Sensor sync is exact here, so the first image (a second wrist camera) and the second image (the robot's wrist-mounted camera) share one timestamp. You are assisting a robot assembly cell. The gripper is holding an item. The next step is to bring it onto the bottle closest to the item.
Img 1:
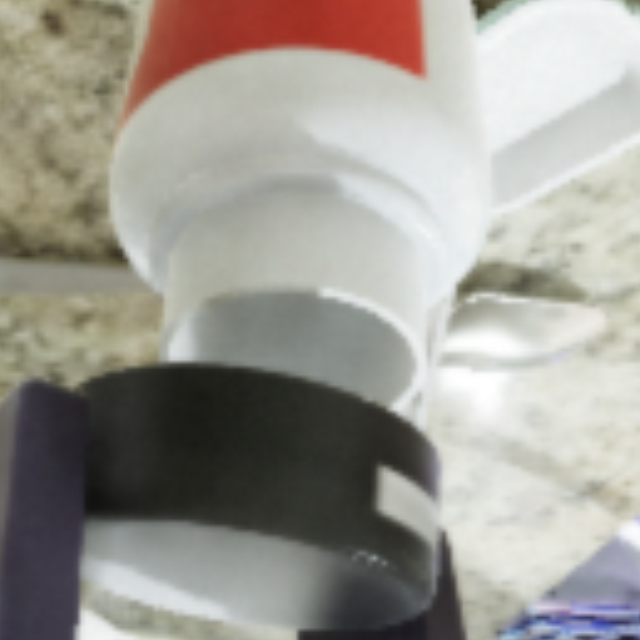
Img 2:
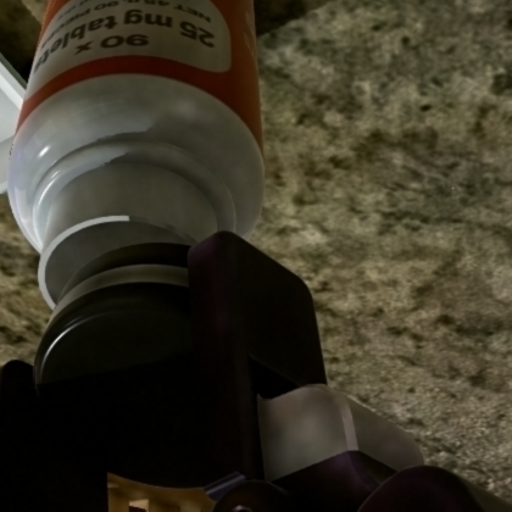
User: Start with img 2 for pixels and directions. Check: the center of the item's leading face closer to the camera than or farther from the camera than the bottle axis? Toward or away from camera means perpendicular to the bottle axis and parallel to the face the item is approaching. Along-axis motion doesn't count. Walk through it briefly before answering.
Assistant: Img 2: leading end at (175, 339), bottle at (128, 282)
Img 1: leading end at (246, 441), bottle at (291, 365)
Let g be the gap along the axis, d the offset away from img 2's camera, and s the offset to the right in img 2
s ≈ 8.5 mm
In img 2 it looks 8.5 mm out along the axis: 0.72 g + 0.69 d - 0.02 s = 8.5
In img 1 it looks -4.4 mm across the axis (right is positive): 0.99 d - 0.17 s = -4.4
Solving: g = 14.9 mm, d = -3.0 mm
Final answer: Closer
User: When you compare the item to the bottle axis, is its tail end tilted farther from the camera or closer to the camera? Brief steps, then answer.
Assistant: If it were straight, the item would be seen about 49° from end-on
It's seen about 44° from end-on
Its tail end leans 49 - 44 = 5° closer to the camera, so its leading end points farther from the camera
Final answer: Closer
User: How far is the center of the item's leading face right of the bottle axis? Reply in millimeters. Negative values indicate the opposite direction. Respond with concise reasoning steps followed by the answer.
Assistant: Leading end at (175, 339), bottle at (128, 282)
Gap along the axis ≈ 14.9 mm
Pushed straight on, it lands at (177, 273)
Its miss has a component of 48.7 px right
Scale that way ≈ 5.71 px/mm
Offset = 48.7 / 5.71 = 8.5 mm
Final answer: 8.5
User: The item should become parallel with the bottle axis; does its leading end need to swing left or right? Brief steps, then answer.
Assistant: Leading end at (175, 339)
10 mm back along its center line: (164, 383)
If it were straight, that would be at (173, 389)
The difference has a component of 9.6 px left
At about 6.49 px/mm, that's 9.6 / 6.49 = 1.5 mm
Its tail end leans asin(1.5 / 10) = 9° that way, so its leading end points right
Final answer: Left
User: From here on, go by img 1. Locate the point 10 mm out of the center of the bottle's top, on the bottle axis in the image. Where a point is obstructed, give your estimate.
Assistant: (288, 440)
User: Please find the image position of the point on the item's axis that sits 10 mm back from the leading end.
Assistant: (233, 536)
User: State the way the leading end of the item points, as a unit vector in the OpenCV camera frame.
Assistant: [0.16, -0.83, 0.53]
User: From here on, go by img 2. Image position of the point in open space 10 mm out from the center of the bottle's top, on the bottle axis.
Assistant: (124, 325)
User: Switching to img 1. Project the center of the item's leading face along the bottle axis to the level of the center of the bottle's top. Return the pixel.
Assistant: (254, 325)
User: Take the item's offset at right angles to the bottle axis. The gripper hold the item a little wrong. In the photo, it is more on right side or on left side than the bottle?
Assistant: Left side
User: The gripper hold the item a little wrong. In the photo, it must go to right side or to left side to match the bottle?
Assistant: Right side
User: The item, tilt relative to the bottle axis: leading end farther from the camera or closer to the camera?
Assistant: Closer
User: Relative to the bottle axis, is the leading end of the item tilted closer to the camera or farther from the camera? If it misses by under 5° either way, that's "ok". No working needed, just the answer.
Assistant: Closer
